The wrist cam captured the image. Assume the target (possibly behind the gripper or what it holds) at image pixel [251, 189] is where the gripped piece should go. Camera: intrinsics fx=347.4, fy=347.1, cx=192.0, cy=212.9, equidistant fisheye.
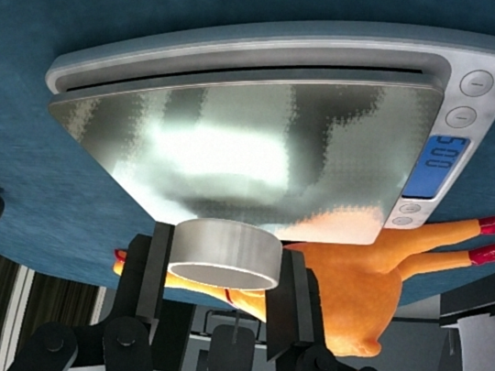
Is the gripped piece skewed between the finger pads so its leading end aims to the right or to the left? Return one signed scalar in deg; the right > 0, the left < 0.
1
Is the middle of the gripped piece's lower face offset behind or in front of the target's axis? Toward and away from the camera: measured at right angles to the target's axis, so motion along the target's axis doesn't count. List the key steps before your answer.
Leading end at x=227, y=237, target at x=251, y=189
Gap along the axis ≈ 10.7 mm
Pushed straight on, it lands at x=231, y=210
Its miss has a component of 23.0 px away from the viewer
Scale that way ≈ 1.17 px/mm
Offset = 23.0 / 1.17 = 19.7 mm
Answer: Behind
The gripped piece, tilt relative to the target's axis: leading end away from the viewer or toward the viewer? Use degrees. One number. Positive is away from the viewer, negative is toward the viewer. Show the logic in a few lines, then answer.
Leading end at x=227, y=237
10 mm back along its center line: x=223, y=263
If it were straight, that would be at x=223, y=263
The difference has a component of 0.1 px away from the viewer
At about 0.66 px/mm, that's 0.1 / 0.66 = 0.2 mm
Its rear end leans asin(0.2 / 10) = 1° that way, so its leading end points toward the viewer
Answer: -1
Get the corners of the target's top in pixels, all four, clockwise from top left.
x=39, y=105, x=451, y=87, x=374, y=245, x=166, y=232
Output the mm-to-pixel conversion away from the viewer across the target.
1.4
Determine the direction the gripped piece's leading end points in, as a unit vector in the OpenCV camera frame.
[0.18, -0.92, 0.35]
